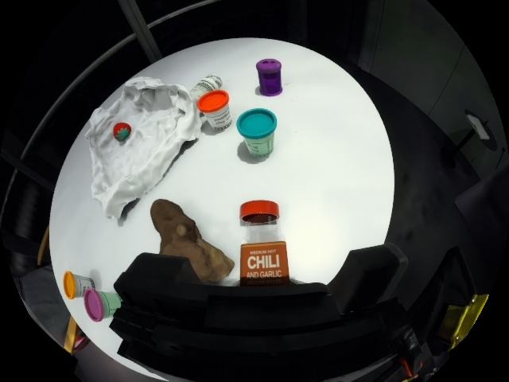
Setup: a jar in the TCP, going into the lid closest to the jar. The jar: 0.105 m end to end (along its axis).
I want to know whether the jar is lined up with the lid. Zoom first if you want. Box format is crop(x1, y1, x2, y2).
crop(220, 200, 320, 300)
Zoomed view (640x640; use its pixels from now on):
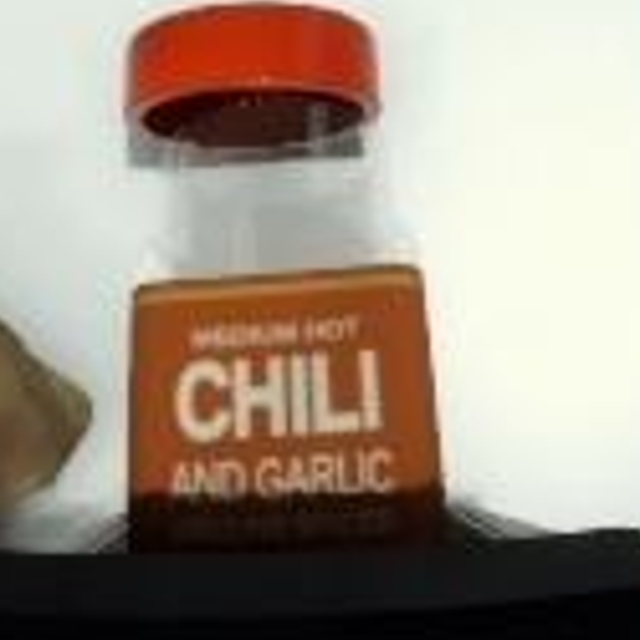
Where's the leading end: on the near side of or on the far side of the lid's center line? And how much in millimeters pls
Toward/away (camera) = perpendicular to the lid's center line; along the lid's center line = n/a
Can't tell exactly from this view: somewhere between 12.0 mm to the near side and 3.0 mm to the far side. A closer look or another angle would help.
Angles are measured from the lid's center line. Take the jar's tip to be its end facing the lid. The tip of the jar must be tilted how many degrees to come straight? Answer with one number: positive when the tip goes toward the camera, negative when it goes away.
+17°
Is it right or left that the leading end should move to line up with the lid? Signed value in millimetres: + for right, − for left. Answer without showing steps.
-3.9
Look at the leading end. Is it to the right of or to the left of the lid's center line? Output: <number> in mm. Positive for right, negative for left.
3.9
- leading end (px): [277, 157]
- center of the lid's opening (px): [252, 118]
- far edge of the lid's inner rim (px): [254, 145]
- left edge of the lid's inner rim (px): [139, 121]
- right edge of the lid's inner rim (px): [366, 114]
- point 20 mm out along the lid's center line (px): [256, 233]
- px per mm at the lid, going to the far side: 1.5
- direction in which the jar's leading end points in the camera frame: [-0.01, -0.76, 0.65]
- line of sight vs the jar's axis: 60°
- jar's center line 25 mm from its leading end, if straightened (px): [282, 303]
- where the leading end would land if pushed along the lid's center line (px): [276, 118]
